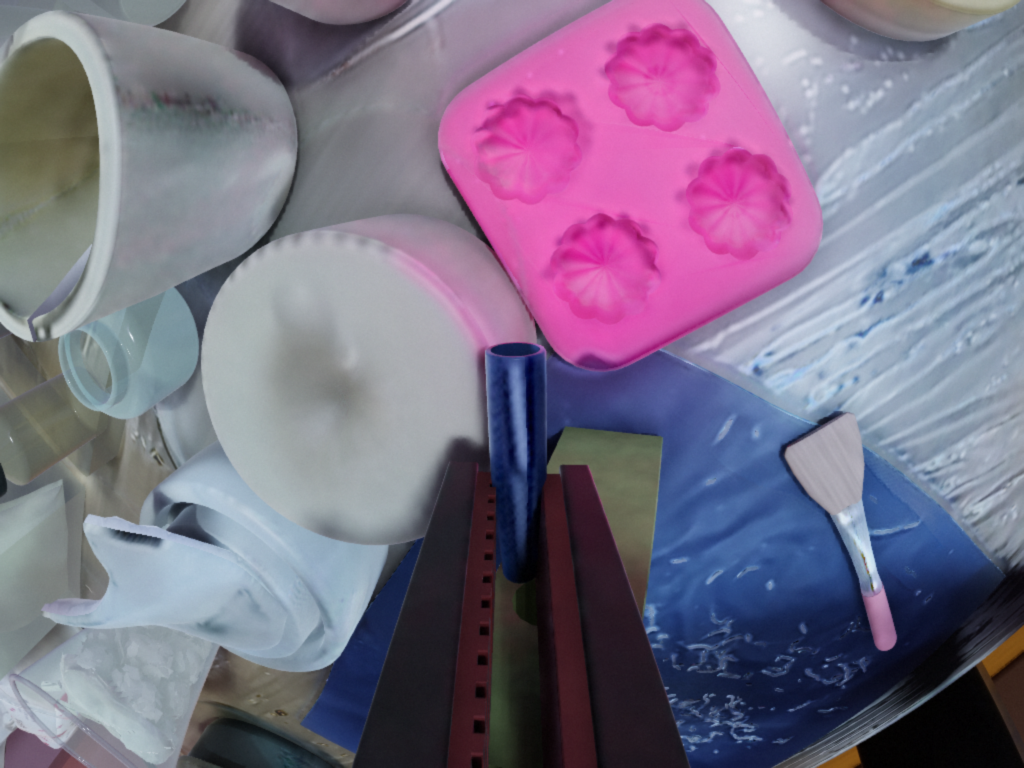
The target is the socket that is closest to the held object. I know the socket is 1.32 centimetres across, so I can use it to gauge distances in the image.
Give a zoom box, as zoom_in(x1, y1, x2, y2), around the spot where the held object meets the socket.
zoom_in(360, 360, 690, 690)
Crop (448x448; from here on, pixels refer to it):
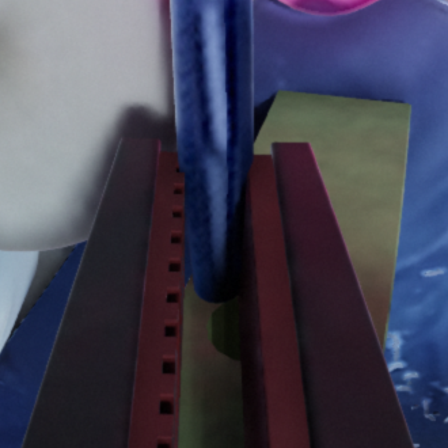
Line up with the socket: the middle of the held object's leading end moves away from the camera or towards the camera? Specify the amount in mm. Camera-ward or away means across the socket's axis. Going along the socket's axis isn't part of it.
2.3 mm away
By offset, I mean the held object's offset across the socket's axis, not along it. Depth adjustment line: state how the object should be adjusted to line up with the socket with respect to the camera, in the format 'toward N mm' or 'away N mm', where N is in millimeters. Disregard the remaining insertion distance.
away 2.3 mm
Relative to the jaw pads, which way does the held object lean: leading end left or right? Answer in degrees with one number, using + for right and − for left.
3
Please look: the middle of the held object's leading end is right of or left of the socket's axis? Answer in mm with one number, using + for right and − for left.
-4.9
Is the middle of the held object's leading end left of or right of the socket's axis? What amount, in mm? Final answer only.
4.9 mm left
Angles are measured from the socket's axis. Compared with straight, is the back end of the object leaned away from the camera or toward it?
Away from the camera
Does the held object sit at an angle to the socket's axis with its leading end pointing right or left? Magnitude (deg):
1° right
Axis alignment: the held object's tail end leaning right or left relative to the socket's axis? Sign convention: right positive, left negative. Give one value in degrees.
-1
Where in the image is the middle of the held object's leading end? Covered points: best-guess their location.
[218, 292]
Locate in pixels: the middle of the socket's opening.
[255, 327]
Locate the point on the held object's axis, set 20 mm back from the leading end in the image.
[215, 157]
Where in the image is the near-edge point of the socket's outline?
[255, 363]
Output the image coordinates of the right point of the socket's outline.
[304, 327]
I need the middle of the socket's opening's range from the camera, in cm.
10.1 cm
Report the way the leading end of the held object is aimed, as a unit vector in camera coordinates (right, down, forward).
[0.03, 0.94, 0.33]
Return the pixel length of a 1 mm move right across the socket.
7.3
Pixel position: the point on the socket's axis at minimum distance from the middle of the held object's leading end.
[256, 281]
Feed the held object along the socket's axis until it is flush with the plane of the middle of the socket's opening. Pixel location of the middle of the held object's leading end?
[219, 339]
